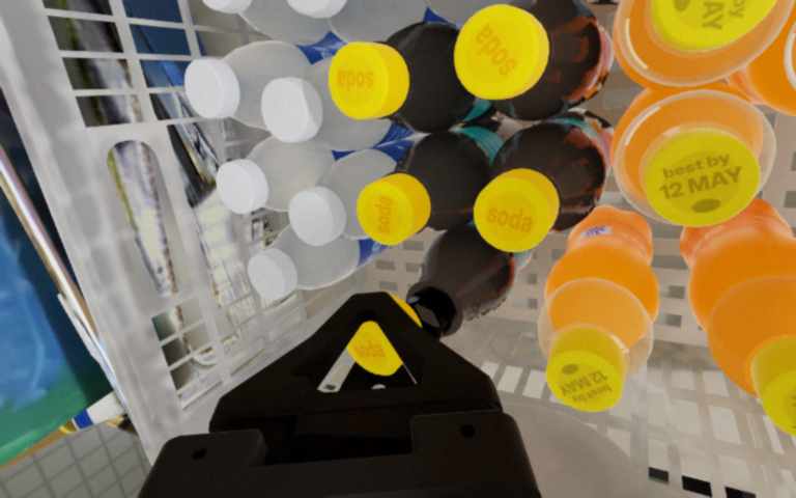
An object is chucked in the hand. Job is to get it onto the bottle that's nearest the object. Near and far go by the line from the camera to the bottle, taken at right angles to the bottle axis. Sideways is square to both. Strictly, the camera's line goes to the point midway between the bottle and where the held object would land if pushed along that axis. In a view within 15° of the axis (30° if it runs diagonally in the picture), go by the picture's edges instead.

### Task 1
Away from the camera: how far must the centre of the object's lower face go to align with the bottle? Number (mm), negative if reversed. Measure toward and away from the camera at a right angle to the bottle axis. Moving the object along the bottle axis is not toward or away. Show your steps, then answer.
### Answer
Leading end at (394, 321), bottle at (420, 324)
Gap along the axis ≈ 14.1 mm
Pushed straight on, it lands at (409, 306)
Its miss has a component of 5.5 px towards the camera
Scale that way ≈ 1.72 px/mm
Offset = 5.5 / 1.72 = 3.2 mm
Answer: 3.2
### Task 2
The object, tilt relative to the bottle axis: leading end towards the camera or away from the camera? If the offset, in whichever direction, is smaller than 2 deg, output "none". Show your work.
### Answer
Leading end at (394, 321)
10 mm back along its center line: (380, 335)
If it were straight, that would be at (382, 333)
The difference has a component of 3.0 px away from the camera
At about 1.79 px/mm, that's 3.0 / 1.79 = 1.7 mm
Its back end leans asin(1.7 / 10) = 10° that way, so its leading end points towards the camera
Answer: towards
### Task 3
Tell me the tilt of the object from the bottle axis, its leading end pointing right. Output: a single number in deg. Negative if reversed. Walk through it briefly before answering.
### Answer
Leading end at (394, 321)
10 mm back along its center line: (380, 335)
If it were straight, that would be at (382, 333)
The difference has a component of 0.0 px right
At about 2.5 px/mm, that's 0.0 / 2.5 = 0.0 mm
Its back end leans asin(0.0 / 10) = 0° that way
Answer: 0
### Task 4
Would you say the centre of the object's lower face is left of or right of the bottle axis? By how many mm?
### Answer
left, 8.8 mm
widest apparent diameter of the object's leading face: 66 px
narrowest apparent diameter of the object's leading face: 41 px
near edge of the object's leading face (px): (409, 305)
